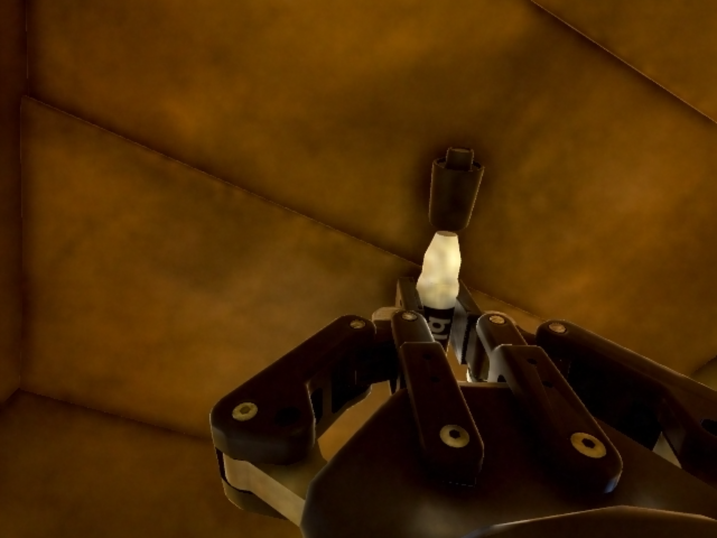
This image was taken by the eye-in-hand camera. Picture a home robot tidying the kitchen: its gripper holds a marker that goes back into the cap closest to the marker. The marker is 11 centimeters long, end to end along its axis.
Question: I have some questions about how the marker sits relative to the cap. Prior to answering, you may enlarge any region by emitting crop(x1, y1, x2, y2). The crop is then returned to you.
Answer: crop(380, 180, 520, 320)
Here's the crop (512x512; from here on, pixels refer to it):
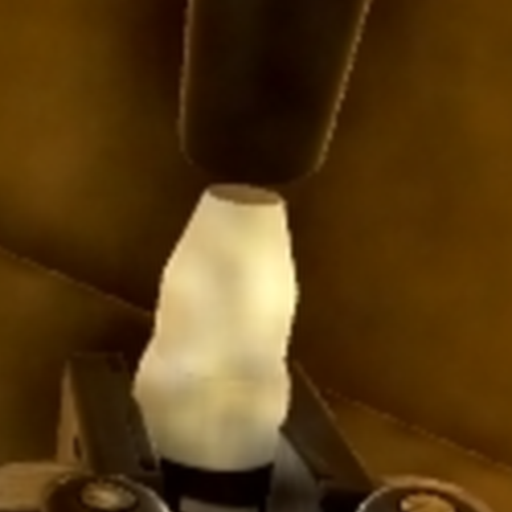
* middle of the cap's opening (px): [249, 150]
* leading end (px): [244, 194]
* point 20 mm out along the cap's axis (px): [221, 309]
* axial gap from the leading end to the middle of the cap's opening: 3.6 mm
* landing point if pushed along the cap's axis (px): [250, 164]
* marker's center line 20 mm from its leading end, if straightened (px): [216, 351]
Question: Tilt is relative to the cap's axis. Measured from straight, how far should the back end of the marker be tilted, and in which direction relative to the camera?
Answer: 10.9°, away from the camera
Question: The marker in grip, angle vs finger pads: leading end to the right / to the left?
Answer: right
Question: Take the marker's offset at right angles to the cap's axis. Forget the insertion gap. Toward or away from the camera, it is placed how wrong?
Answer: Too much toward the camera
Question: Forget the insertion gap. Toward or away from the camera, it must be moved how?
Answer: Away from the camera
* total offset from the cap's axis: 3.4 mm
